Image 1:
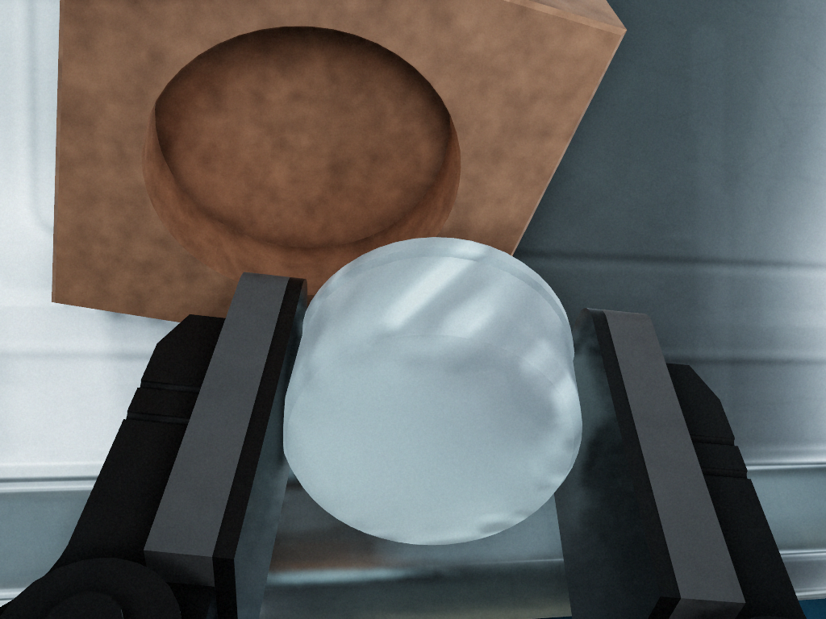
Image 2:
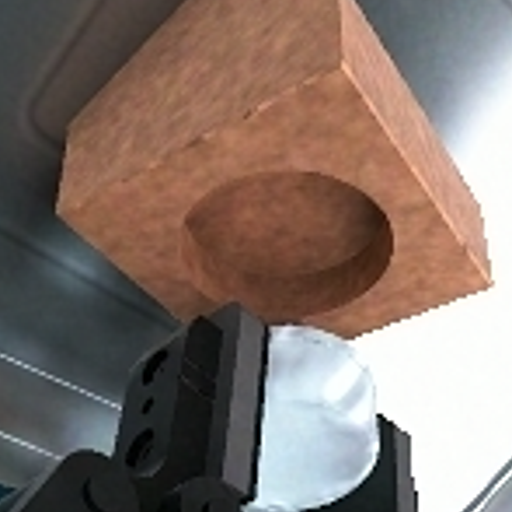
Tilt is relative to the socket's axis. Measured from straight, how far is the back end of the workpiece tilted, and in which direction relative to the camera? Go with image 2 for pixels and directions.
10°, toward the camera

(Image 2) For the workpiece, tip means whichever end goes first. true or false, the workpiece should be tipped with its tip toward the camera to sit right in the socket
true

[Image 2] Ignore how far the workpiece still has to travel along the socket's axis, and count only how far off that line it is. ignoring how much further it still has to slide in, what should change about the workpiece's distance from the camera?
make it closer
